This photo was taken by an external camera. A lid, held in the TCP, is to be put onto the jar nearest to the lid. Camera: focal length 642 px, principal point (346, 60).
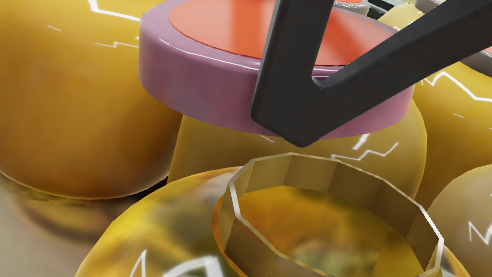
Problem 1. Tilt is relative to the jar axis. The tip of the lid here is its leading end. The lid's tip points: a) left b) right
b

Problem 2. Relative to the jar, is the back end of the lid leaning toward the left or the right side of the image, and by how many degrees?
Toward the left side, 9 degrees

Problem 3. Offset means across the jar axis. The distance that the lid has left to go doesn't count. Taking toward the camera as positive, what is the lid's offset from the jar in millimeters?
-4.0 mm

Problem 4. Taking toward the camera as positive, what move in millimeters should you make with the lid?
4.0 mm

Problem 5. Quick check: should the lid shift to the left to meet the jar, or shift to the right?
It should shift to the right.

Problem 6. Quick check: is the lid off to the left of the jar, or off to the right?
It's off to the left.

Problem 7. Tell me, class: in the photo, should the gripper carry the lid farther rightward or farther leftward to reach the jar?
It should carry it farther rightward.
